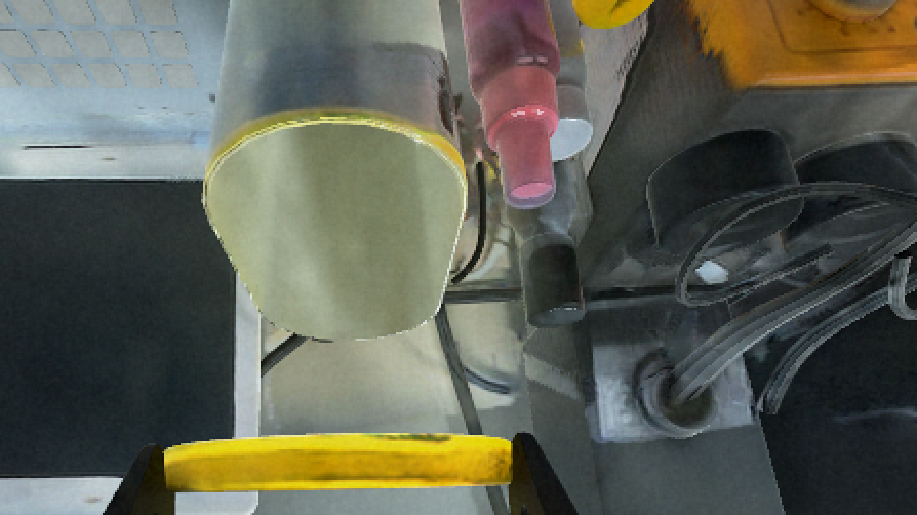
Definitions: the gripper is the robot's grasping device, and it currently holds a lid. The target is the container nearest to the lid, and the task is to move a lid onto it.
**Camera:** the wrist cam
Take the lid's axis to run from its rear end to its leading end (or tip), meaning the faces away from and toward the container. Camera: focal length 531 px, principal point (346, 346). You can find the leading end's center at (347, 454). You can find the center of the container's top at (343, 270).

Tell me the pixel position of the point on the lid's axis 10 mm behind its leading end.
(348, 485)
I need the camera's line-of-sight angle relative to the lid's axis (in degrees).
87°
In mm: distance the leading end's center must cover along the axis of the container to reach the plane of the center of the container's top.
70.9 mm
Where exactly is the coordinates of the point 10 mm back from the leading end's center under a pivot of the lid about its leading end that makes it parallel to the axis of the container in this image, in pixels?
(347, 485)
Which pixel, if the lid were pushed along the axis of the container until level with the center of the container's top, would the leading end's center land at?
(344, 265)
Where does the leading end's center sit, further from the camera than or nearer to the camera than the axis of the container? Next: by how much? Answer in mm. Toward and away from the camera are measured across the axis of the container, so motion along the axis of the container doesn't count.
nearer, 4.6 mm
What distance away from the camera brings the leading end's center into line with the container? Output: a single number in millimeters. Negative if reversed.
4.6
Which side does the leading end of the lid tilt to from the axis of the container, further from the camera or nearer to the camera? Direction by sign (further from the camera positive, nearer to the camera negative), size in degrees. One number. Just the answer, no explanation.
-4
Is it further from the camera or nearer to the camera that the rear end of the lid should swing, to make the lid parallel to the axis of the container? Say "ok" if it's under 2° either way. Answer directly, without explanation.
nearer
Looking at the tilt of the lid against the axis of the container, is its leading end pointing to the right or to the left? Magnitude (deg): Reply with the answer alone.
0°
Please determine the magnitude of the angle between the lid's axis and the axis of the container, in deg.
4°
